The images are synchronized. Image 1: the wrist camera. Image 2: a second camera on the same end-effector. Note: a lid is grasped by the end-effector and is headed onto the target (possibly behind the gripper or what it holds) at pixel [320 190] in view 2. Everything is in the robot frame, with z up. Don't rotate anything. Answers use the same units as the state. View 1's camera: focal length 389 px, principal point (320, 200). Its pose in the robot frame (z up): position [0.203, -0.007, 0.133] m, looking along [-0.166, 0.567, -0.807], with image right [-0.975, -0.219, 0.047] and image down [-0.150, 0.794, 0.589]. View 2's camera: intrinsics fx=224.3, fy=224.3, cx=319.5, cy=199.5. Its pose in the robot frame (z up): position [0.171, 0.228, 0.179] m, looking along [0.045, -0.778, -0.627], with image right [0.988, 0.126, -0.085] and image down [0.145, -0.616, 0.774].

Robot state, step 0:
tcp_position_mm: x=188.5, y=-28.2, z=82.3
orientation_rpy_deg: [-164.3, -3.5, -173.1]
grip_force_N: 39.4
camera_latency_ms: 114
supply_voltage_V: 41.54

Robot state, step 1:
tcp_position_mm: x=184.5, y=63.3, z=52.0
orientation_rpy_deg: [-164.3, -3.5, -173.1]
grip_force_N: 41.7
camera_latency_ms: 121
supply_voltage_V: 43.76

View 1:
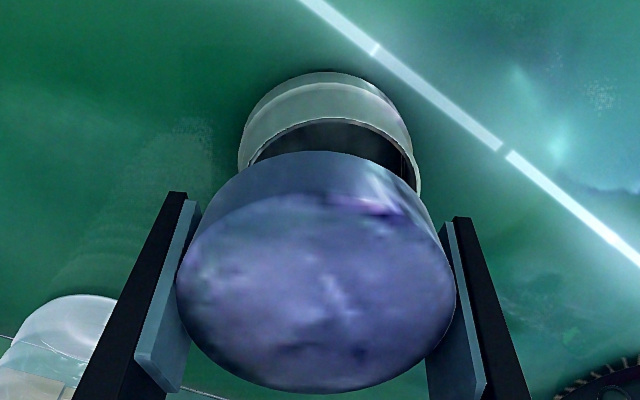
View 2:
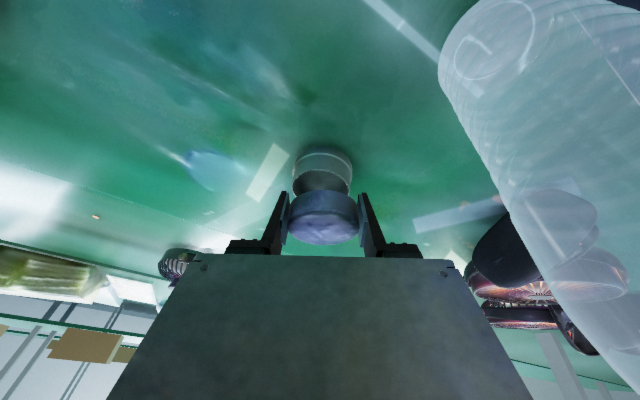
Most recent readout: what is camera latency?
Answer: 121 ms

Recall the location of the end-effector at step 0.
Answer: x=188.5, y=-28.2, z=82.3
